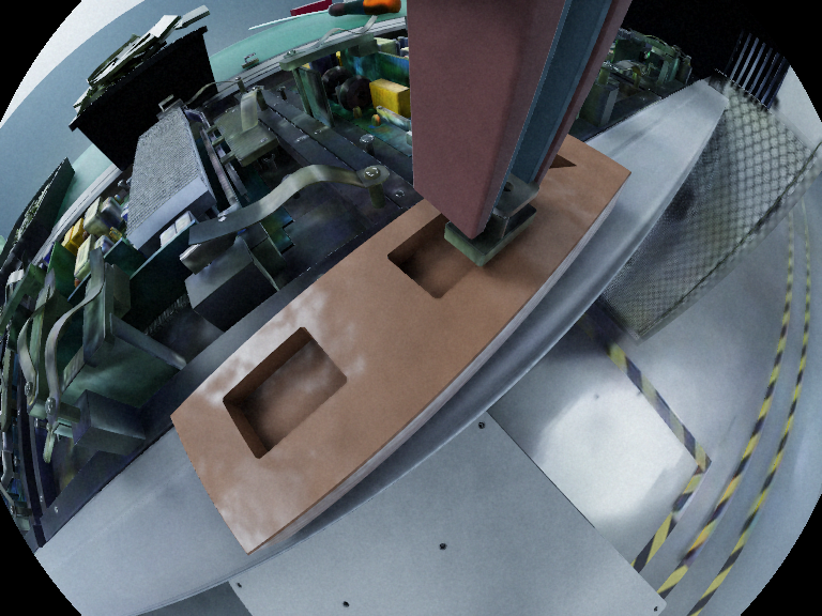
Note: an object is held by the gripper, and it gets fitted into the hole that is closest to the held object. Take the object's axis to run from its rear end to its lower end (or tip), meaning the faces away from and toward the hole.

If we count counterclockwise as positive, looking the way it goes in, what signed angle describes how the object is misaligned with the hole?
-1.6°
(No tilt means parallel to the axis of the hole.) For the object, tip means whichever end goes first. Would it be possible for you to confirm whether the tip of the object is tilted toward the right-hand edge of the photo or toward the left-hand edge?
It is tilted toward the left-hand edge.
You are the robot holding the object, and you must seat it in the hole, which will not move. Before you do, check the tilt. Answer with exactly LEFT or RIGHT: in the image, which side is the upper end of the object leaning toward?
RIGHT
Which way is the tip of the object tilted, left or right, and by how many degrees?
Left, 2.6 degrees
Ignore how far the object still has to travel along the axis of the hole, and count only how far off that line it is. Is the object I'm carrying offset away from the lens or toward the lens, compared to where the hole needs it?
It's offset away from the lens.
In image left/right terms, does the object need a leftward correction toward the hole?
Yes
